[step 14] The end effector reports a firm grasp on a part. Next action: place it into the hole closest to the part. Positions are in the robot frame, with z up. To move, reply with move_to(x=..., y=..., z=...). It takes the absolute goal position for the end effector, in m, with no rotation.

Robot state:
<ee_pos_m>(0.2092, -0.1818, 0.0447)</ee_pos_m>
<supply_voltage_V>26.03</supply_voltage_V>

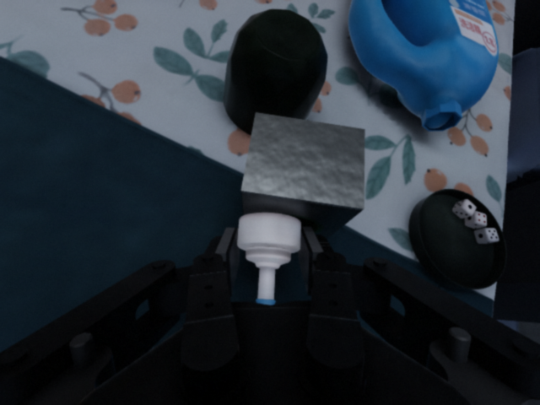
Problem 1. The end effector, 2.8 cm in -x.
move_to(x=0.1812, y=-0.1818, z=0.0447)
